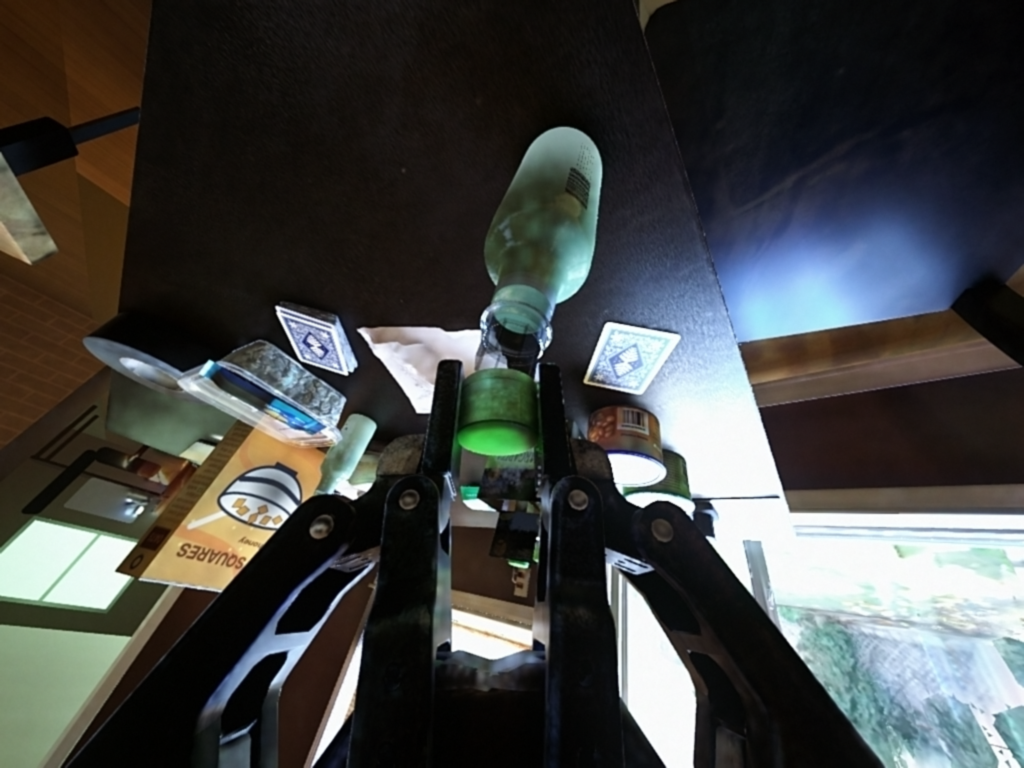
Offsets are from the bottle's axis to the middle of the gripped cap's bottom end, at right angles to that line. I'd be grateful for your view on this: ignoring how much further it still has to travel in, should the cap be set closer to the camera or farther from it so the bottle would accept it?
closer
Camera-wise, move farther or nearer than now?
Nearer
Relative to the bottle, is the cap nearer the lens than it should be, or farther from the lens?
Farther
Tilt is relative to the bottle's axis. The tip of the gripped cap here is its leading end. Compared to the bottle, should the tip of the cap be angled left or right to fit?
Right.
